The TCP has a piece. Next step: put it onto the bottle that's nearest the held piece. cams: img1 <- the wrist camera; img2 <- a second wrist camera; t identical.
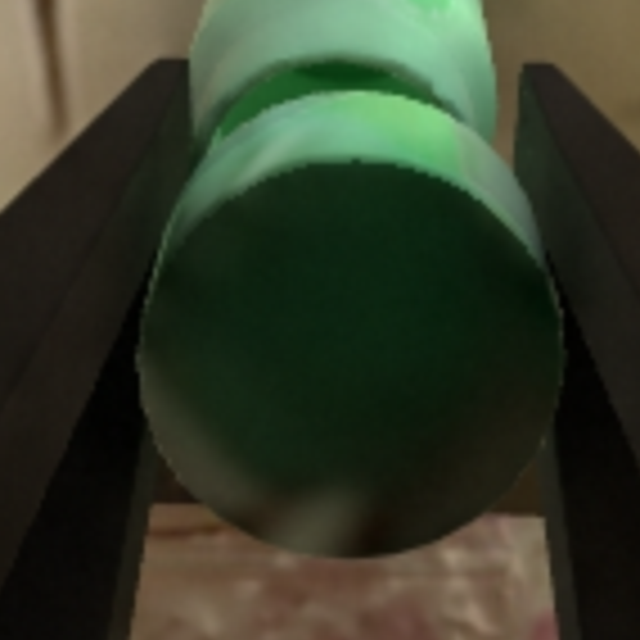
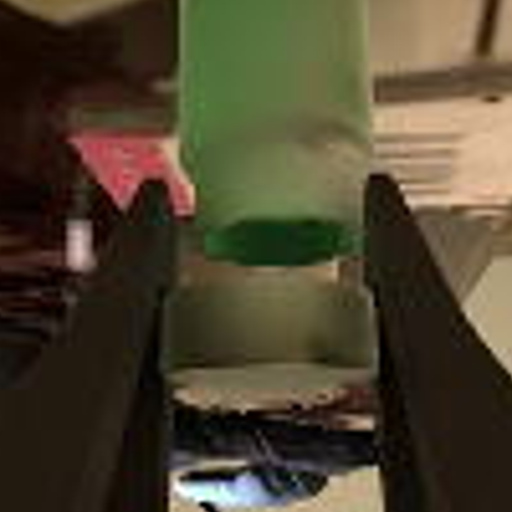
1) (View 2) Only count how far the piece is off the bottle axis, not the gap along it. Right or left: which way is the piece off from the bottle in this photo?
It's off to the left.
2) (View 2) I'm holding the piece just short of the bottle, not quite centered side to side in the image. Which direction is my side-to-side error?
Leftward.
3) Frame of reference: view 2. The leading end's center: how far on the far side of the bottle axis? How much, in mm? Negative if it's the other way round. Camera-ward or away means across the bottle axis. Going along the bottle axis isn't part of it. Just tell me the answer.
-1
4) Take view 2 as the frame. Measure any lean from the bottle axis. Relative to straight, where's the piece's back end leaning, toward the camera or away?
It's leaning away from the camera.
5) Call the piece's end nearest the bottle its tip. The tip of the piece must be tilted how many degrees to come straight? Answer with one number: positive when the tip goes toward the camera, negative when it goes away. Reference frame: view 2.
-3°
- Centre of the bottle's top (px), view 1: [334, 188]
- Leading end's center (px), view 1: [352, 271]
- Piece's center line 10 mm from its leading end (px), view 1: [352, 357]
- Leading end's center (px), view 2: [269, 299]
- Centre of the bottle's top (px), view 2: [279, 245]
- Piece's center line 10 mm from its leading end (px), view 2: [269, 370]
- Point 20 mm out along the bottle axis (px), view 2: [282, 382]
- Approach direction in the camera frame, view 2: [-0.03, -0.95, 0.30]
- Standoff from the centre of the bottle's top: 9 mm
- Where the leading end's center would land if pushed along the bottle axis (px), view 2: [268, 242]
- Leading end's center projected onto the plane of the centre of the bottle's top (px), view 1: [353, 206]
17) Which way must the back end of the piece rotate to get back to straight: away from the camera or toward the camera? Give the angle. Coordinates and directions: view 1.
Away from the camera, 3°
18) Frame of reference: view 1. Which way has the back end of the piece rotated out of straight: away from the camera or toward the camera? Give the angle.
Toward the camera, 3°
